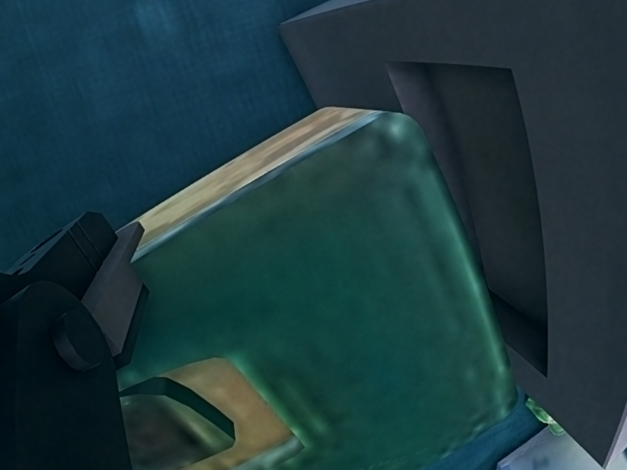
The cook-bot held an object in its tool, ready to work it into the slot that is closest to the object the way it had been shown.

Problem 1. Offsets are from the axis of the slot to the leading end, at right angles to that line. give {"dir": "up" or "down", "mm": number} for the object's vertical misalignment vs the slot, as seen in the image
{"dir": "up", "mm": 0.7}

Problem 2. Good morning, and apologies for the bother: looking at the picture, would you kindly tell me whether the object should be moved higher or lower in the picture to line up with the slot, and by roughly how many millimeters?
Lower, by 0.7 mm

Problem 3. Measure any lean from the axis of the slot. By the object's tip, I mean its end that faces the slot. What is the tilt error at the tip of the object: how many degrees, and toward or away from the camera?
6° toward the camera

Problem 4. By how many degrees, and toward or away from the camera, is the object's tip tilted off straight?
6 degrees, toward the camera.
